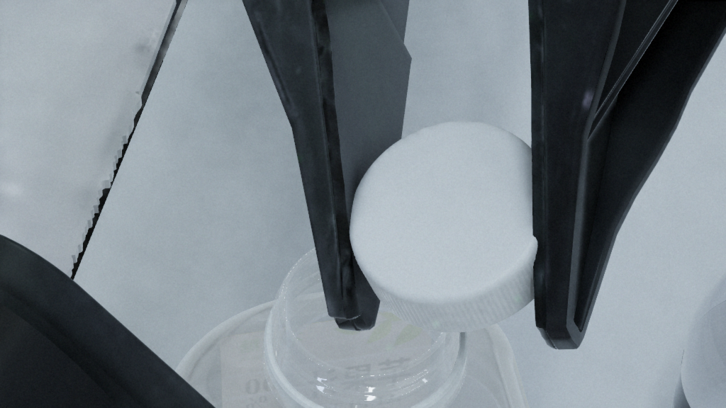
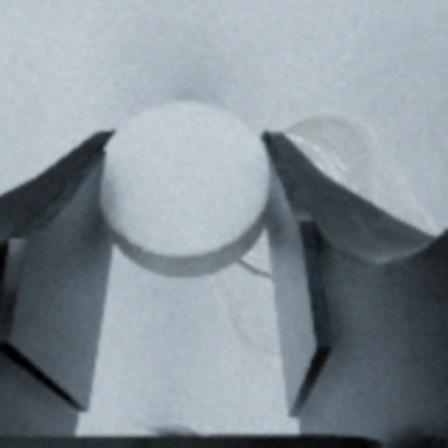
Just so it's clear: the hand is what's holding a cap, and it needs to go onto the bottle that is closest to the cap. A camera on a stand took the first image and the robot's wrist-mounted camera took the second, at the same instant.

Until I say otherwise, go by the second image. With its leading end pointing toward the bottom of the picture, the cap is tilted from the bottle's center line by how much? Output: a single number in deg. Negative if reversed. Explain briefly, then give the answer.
Leading end at (186, 197)
10 mm back along its center line: (184, 177)
If it were straight, that would be at (171, 186)
The difference has a component of 9.2 px toward the top of the picture
At about 4.4 px/mm, that's 9.2 / 4.4 = 2.1 mm
Its tail end leans asin(2.1 / 10) = 12° that way, so its leading end points toward the bottom of the picture
=> 12

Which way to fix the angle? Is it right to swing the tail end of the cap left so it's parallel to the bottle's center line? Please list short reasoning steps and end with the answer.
Leading end at (186, 197)
10 mm back along its center line: (184, 177)
If it were straight, that would be at (171, 186)
The difference has a component of 11.3 px right
At about 4.31 px/mm, that's 11.3 / 4.31 = 2.6 mm
Its tail end leans asin(2.6 / 10) = 15° that way, so its leading end points left
=> yes

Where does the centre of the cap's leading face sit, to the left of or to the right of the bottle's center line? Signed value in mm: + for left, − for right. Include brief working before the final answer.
Leading end at (186, 197), bottle at (276, 196)
Gap along the axis ≈ 21.3 mm
Pushed straight on, it lands at (212, 215)
Its miss has a component of 64.3 px left
Scale that way ≈ 3.69 px/mm
Offset = 64.3 / 3.69 = 17.4 mm
=> 17.4

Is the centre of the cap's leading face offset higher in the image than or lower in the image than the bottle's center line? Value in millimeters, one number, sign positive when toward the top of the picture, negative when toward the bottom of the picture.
-4.1
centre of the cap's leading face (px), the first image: (464, 239)
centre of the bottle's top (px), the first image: (366, 303)
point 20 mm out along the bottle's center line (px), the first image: (368, 241)
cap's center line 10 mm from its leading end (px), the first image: (450, 214)
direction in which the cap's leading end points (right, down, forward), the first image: [0.29, 0.48, 0.83]
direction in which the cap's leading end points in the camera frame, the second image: [0.02, 0.52, 0.86]
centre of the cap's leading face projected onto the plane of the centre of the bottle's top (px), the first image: (458, 305)
